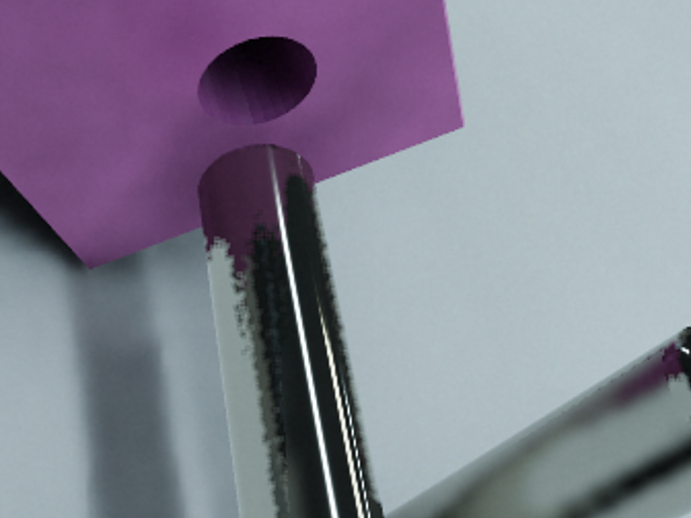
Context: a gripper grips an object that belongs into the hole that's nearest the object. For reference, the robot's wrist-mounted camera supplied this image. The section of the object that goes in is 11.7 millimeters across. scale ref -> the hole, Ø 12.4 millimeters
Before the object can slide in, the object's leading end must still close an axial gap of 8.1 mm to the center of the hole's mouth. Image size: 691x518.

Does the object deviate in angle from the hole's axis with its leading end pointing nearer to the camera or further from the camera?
Further
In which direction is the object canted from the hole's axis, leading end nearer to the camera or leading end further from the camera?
Further
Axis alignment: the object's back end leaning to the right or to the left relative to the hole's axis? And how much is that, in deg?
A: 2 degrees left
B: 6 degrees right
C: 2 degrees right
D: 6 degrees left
D
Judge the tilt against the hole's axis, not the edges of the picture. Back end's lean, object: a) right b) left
b
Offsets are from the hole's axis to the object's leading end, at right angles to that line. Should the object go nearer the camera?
Yes
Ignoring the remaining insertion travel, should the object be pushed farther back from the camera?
No.
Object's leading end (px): [254, 177]
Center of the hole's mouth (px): [257, 83]
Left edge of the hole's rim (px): [199, 102]
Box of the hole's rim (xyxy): [198, 36, 316, 125]
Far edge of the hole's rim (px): [269, 121]
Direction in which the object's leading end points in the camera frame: [-0.13, -0.85, 0.51]
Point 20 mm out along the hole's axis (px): [310, 243]
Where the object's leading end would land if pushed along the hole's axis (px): [236, 117]
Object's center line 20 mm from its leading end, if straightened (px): [307, 347]
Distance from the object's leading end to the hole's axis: 5 mm
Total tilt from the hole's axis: 6 degrees
